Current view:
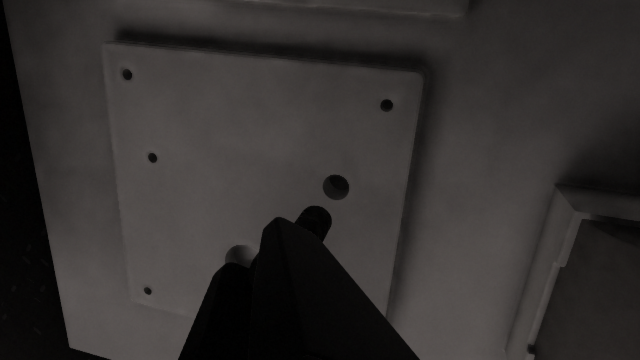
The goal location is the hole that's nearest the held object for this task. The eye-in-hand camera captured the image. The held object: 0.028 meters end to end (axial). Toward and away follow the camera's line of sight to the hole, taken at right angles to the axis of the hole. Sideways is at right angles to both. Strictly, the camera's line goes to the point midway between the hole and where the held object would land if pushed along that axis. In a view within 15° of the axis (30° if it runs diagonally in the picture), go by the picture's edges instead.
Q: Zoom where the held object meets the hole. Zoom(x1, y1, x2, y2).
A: zoom(280, 130, 410, 260)
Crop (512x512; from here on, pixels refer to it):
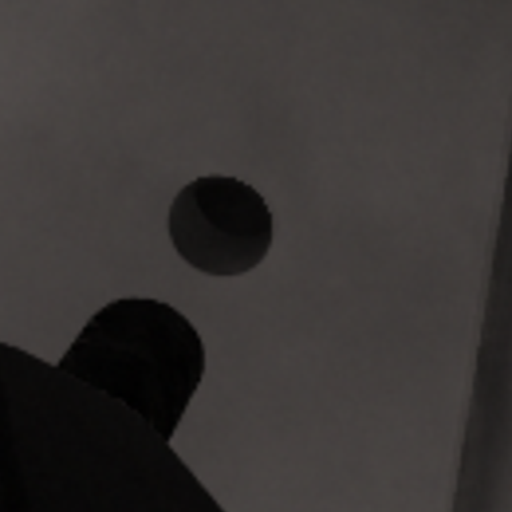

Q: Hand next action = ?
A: Shift the held object 4 mm away from the camera. Then push it straight in.

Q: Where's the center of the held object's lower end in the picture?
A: (144, 352)

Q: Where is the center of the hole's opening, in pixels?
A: (220, 226)

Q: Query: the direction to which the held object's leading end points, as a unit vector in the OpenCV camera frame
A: [0.25, -0.33, 0.91]

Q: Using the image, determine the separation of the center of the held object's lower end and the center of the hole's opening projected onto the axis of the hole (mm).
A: 33 mm

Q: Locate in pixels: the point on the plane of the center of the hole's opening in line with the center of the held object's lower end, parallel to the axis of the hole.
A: (246, 185)
